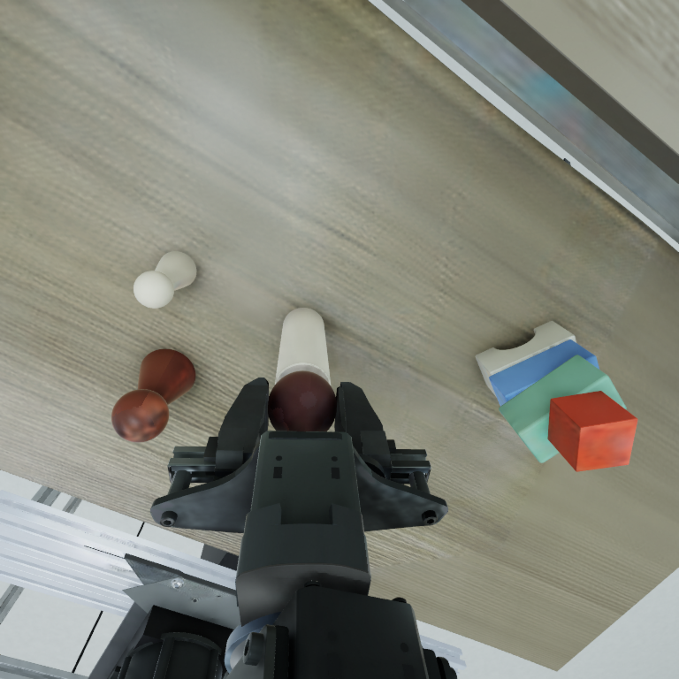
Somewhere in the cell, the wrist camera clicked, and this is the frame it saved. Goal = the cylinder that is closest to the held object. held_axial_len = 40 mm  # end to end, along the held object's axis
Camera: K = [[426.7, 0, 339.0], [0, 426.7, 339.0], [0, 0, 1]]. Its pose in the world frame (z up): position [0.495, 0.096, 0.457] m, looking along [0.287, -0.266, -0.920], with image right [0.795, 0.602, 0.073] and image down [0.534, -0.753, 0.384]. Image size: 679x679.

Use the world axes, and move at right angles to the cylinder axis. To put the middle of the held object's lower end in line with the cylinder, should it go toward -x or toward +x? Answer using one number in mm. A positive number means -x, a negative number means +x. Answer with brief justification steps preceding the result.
Move to the right ≈ 0.0 mm, along [0.82, 0.57, 0.00]
Move further from the camera ≈ 3.3 mm, along [0.57, -0.82, 0.00]
x: 0.0 × 0.82 + 3.3 × 0.57 = 1.9 mm
Final answer: -1.9

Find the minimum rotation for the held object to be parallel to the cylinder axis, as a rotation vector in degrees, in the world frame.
[1, 1, 0]

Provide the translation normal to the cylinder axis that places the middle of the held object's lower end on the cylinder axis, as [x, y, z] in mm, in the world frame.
[1.9, -2.7, 0.0]

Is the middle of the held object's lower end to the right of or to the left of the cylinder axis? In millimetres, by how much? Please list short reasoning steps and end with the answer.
Leading end at (302, 396), cylinder at (302, 389)
Gap along the axis ≈ 12.5 mm
Pushed straight on, it lands at (302, 384)
Its miss has a component of 0.1 px to the left
Scale that way ≈ 1.94 px/mm
Offset = 0.1 / 1.94 = 0.1 mm
Final answer: left, 0.1 mm

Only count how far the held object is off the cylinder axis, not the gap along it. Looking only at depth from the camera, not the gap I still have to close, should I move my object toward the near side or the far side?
Toward the far side.

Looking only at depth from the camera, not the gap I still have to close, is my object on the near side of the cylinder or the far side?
It's on the near side.

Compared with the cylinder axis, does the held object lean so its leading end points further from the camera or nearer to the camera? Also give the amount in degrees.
further, 1 degree

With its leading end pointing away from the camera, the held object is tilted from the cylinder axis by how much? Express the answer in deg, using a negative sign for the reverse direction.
1
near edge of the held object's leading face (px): (302, 369)
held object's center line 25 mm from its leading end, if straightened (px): (302, 425)
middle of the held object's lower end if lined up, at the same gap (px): (302, 402)
